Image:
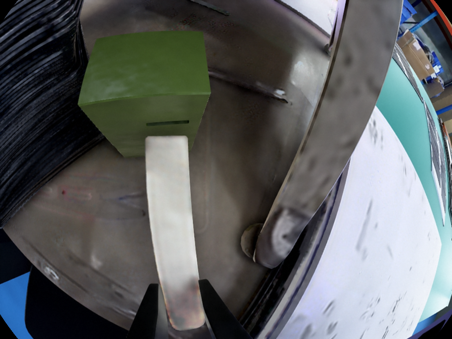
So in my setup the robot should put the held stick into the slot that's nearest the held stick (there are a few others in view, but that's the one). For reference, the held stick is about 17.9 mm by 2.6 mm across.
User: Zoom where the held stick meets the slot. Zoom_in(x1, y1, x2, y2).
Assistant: zoom_in(70, 40, 290, 260)
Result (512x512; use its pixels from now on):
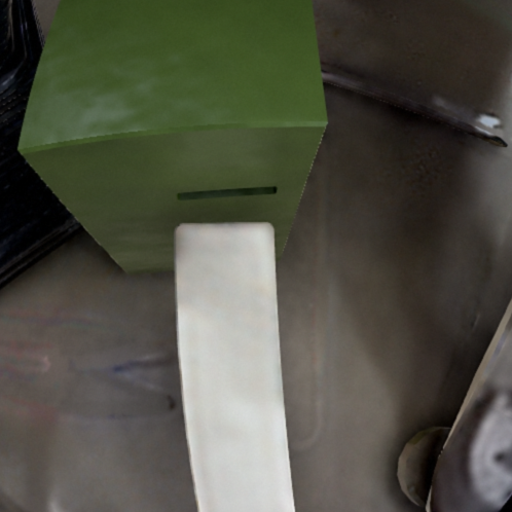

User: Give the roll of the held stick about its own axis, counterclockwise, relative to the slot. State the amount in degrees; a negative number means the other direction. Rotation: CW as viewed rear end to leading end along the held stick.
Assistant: -4.5

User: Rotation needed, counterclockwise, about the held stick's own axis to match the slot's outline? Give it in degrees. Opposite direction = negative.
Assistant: 4.5

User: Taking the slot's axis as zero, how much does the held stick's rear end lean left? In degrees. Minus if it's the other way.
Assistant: 2.5

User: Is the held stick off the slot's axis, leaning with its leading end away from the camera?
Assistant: No
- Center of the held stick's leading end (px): (224, 223)
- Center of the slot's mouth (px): (227, 193)
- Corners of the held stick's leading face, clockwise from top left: (174, 223), (274, 221), (271, 224), (174, 226)
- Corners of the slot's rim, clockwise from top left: (175, 193), (277, 186), (276, 193), (178, 200)
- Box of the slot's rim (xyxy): [175, 186, 277, 200]
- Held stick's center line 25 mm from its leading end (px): (230, 365)
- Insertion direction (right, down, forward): [-0.14, -0.98, 0.15]
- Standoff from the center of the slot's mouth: 0.0060 m
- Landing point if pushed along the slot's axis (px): (222, 193)
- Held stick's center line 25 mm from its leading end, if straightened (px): (236, 365)
